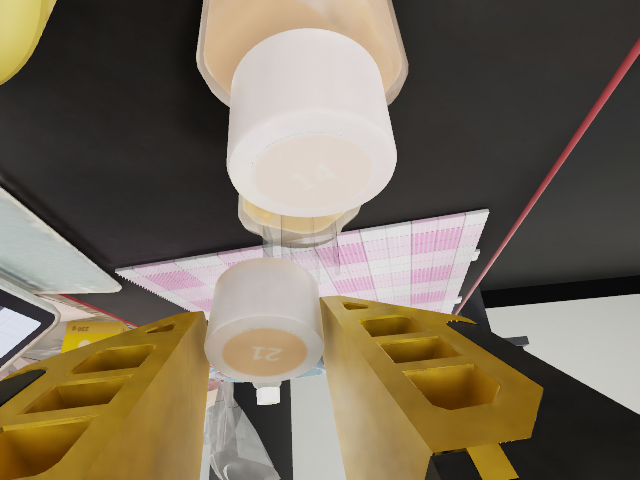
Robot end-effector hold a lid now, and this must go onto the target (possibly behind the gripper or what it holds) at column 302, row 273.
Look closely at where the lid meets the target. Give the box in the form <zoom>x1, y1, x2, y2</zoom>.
<zoom>120, 180, 380, 440</zoom>
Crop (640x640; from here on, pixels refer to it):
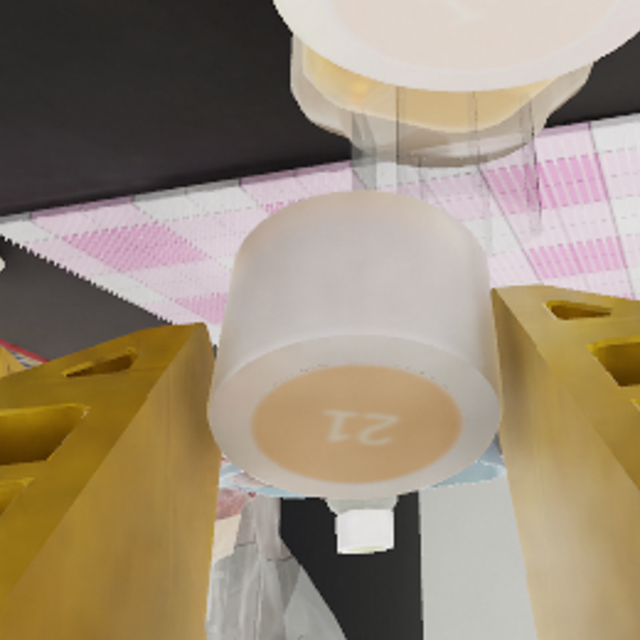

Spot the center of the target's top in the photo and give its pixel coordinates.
[450, 229]

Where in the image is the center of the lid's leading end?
[362, 280]

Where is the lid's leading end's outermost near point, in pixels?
[356, 187]

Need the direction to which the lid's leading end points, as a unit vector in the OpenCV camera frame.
[-0.08, -0.64, 0.76]

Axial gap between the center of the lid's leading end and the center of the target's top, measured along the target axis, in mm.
6.2 mm

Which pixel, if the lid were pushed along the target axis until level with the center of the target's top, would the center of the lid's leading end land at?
[362, 229]

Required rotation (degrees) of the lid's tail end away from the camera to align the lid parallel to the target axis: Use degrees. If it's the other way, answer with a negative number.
22.5

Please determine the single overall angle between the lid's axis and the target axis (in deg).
22.5°
